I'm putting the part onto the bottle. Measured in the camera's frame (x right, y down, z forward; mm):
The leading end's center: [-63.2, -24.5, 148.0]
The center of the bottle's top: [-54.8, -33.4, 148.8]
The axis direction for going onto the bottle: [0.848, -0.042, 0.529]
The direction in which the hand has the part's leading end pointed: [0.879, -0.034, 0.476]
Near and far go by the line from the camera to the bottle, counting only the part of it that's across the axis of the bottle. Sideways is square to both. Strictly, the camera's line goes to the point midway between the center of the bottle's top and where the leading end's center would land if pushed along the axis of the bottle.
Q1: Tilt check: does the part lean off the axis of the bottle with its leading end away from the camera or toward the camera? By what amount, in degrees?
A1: Toward, 4 degrees

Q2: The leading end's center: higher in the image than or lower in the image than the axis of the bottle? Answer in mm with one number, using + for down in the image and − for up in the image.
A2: 9.1

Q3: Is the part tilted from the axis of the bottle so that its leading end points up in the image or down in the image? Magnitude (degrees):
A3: 0 degrees

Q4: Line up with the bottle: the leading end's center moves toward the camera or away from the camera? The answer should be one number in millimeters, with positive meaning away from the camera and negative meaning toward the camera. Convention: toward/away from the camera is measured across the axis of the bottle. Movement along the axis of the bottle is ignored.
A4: -2.2
